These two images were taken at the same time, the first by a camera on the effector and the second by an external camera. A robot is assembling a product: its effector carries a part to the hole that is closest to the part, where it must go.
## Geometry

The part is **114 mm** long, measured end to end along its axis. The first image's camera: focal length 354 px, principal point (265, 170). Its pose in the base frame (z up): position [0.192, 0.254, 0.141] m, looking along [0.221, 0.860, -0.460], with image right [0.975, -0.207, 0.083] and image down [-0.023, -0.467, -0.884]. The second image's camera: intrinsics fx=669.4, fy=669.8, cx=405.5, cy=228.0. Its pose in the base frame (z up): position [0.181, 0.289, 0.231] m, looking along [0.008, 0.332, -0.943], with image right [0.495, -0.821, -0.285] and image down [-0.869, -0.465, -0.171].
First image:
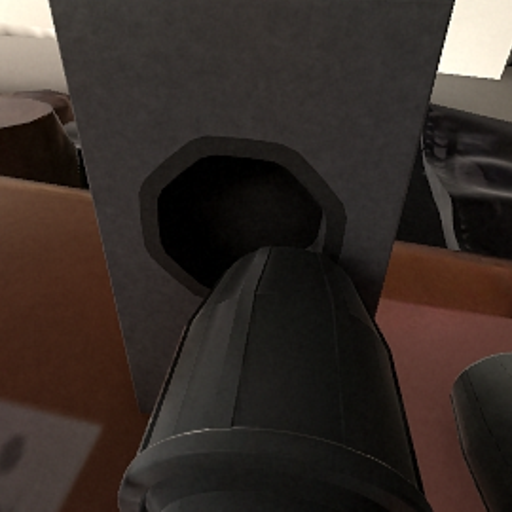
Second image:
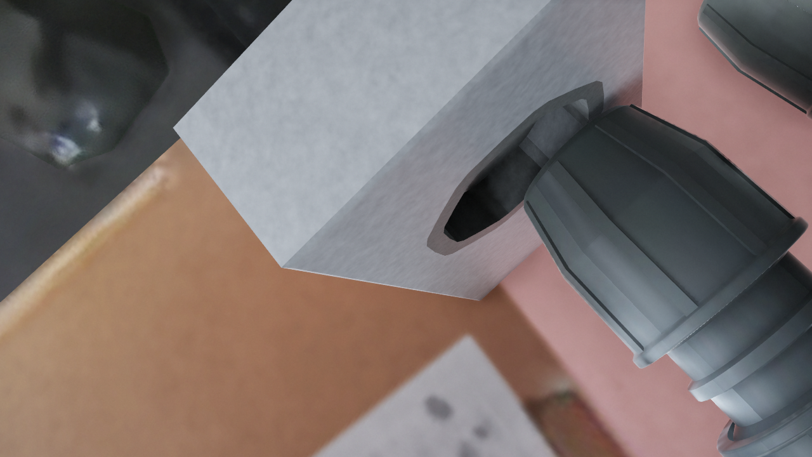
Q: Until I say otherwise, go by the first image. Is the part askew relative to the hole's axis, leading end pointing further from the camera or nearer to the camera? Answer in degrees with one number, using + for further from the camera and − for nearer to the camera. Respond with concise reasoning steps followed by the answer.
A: If it were straight, the part would be seen about 46° from end-on
It's seen about 47° from end-on
Its back end leans 47 - 46 = 1° further from the camera, so its leading end points nearer to the camera
=> -1

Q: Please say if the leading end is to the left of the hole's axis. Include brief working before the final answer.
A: Leading end at (287, 295), hole at (239, 232)
Gap along the axis ≈ 1.4 mm
Pushed straight in, it lands at (287, 290)
Its miss has a component of 56.8 px to the right
Scale that way ≈ 3.93 px/mm
Offset = 56.8 / 3.93 = 14.5 mm
=> No

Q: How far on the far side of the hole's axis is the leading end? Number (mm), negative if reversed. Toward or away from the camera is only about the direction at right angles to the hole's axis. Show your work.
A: The first image: leading end at (287, 295), hole at (239, 232)
The second image: leading end at (573, 156), hole at (518, 175)
Let g be the gap along the axis, d the offset away from the first image's camera, and s the offset to the right in the first image
s ≈ 14.4 mm
In the first image it looks 12.0 mm out along the axis: 0.62 g + 0.78 d - 0.1 s = 12.0
In the second image it looks 6.1 mm out along the axis: 0.96 g + 0.26 d + 0.03 s = 6.1
Solving: g = 1.6 mm, d = 16.0 mm
=> 16.0

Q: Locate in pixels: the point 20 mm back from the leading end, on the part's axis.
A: (282, 368)

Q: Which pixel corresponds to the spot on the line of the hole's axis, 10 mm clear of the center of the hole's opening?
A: (231, 260)

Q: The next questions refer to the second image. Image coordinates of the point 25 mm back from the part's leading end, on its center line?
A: (650, 230)

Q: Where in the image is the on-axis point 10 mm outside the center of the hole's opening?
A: (549, 206)

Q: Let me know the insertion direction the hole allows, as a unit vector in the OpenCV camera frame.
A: [-0.63, -0.71, 0.32]

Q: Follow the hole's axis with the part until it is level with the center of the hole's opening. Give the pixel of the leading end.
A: (569, 152)

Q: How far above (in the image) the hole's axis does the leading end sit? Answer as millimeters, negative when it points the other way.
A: 11.6

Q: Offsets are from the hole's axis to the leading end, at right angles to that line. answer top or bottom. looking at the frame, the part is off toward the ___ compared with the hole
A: top
